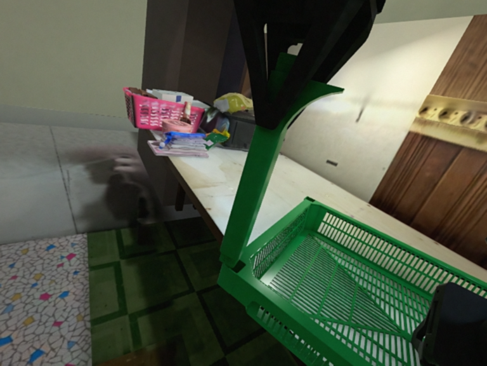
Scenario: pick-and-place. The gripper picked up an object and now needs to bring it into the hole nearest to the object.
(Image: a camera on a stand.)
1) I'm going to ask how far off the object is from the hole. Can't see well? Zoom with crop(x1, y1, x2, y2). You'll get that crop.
crop(190, 190, 290, 290)
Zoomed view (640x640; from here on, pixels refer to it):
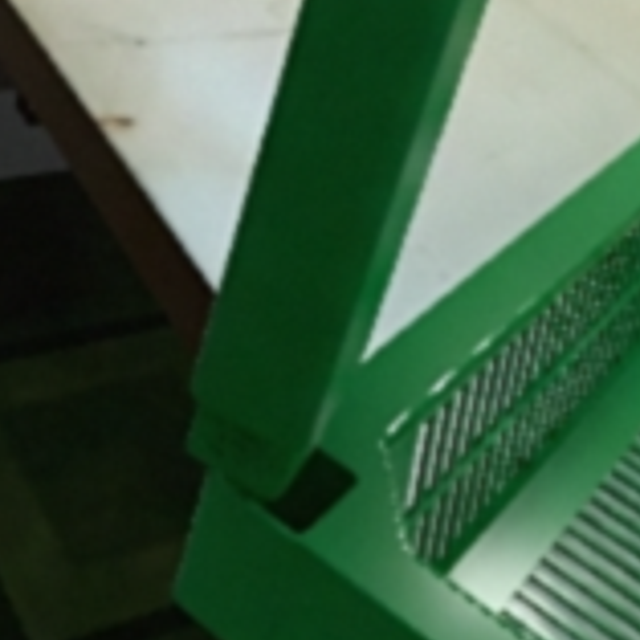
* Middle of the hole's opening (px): (288, 475)
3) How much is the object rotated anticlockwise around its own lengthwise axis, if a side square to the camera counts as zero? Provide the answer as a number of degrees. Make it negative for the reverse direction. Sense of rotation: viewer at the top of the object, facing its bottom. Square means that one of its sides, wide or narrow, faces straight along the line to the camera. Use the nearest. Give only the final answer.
-14.6
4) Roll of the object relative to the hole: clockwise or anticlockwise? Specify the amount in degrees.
10.8° anticlockwise
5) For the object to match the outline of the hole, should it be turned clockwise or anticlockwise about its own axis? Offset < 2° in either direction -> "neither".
Clockwise
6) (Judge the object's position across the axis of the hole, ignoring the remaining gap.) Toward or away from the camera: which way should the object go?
Away from the camera
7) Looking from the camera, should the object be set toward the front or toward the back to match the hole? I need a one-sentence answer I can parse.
It should be set toward the back.
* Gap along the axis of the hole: 5 mm
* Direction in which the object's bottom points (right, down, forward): [-0.26, 0.88, 0.38]
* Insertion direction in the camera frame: [-0.26, 0.89, 0.38]
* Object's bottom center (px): (252, 445)
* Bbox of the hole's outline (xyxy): [214, 419, 361, 537]
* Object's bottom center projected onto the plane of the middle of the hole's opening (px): (245, 469)
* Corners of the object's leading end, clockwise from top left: (231, 391), (320, 440), (275, 504), (181, 450)
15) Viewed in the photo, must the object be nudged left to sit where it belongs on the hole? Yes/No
No
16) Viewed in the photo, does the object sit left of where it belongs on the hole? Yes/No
Yes
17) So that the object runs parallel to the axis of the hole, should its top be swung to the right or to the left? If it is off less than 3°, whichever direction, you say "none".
none
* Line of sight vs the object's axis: 47.4°
